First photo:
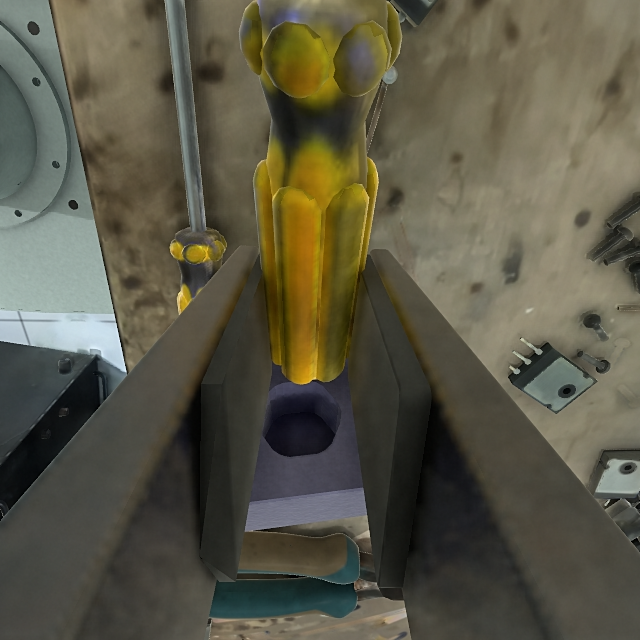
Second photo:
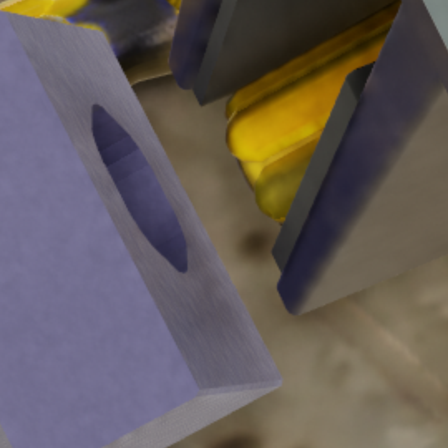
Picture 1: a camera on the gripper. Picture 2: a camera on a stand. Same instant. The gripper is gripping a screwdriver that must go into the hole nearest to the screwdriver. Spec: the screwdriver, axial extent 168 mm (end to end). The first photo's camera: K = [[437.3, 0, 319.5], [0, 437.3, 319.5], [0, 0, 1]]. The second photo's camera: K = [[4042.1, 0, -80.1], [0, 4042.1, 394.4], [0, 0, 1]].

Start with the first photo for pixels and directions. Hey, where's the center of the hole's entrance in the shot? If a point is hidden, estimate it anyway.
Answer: (299, 416)

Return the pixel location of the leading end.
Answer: (310, 357)

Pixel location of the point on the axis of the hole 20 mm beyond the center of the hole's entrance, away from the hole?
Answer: (298, 368)

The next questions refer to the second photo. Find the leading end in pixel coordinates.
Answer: (253, 180)

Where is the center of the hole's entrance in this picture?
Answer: (139, 188)

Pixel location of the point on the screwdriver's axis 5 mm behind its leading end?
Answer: (294, 157)

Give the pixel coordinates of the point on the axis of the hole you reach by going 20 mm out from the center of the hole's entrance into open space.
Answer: (308, 94)

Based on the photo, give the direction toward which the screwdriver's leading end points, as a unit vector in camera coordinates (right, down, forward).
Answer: [-0.84, 0.46, 0.29]

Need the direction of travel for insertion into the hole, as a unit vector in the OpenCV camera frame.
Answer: [-0.84, 0.46, 0.29]

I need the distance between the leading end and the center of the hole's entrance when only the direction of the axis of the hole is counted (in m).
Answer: 0.009

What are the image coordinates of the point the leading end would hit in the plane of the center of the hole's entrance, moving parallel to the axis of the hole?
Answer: (180, 220)

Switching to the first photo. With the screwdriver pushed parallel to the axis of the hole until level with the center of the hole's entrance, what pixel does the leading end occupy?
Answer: (309, 377)

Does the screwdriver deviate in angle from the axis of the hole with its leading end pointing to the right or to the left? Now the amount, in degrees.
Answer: 1 degree left

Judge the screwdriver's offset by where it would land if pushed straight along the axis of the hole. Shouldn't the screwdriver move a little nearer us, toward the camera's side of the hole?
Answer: Yes

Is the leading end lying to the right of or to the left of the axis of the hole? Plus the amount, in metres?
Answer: 0.002 m right

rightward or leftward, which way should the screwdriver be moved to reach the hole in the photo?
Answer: leftward

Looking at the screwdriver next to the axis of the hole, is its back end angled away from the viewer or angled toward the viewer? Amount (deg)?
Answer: 0 degrees
